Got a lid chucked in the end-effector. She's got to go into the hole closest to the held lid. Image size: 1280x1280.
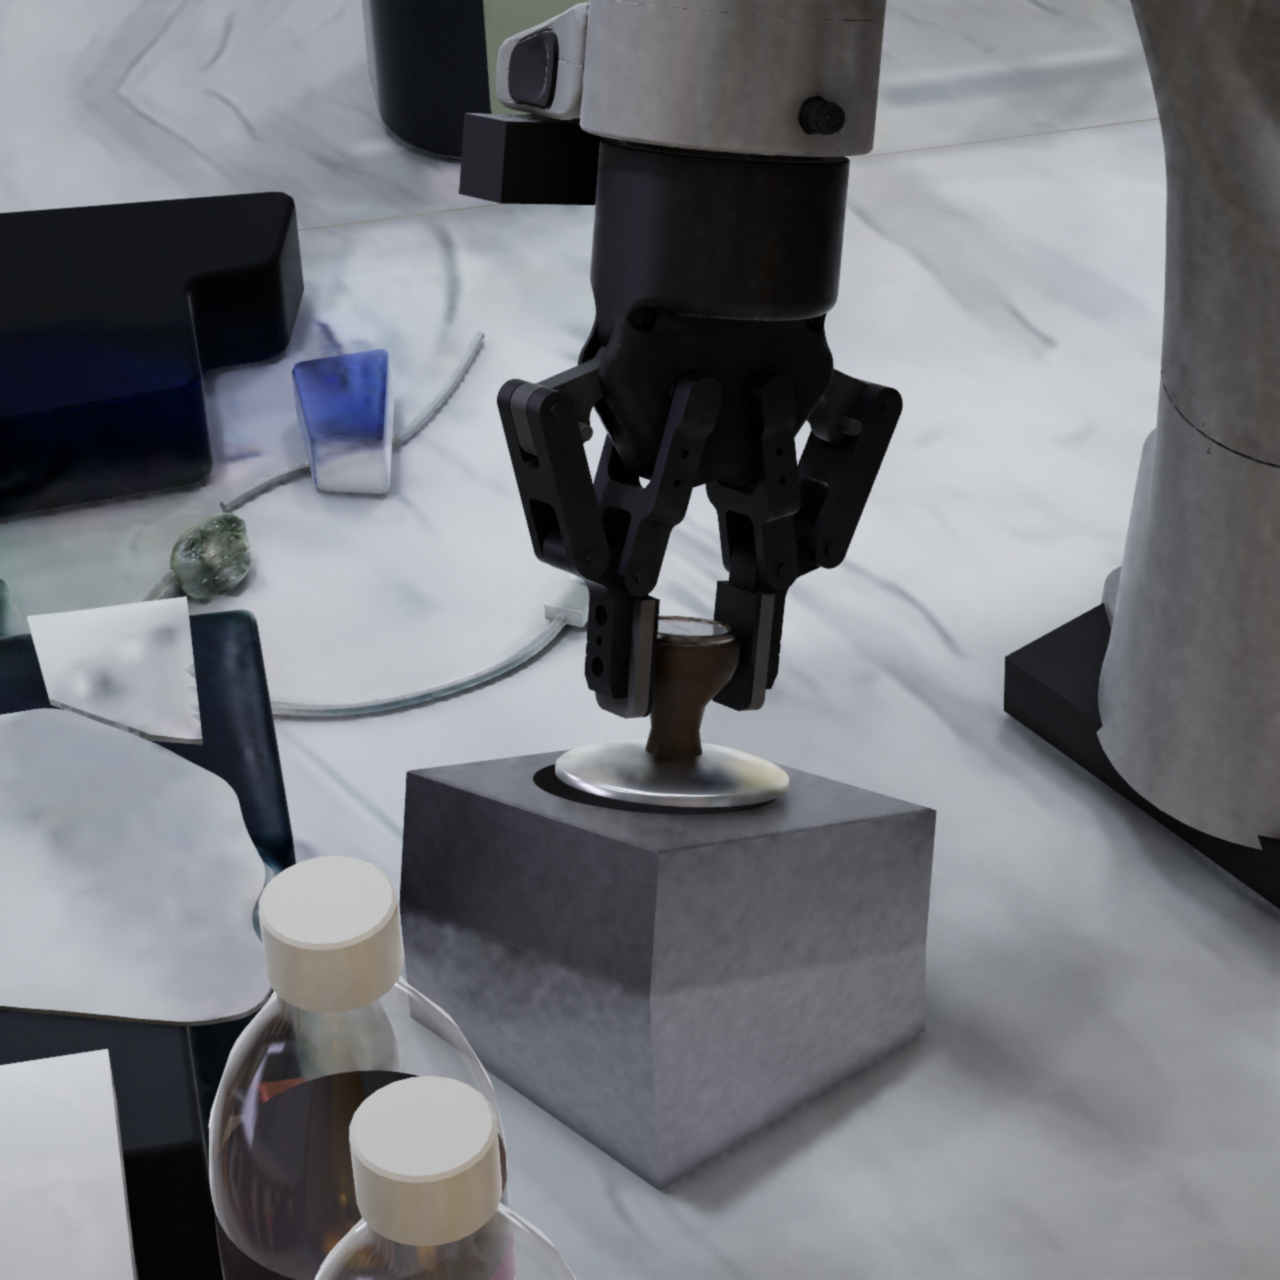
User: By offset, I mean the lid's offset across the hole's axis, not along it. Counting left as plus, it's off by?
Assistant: -5 mm
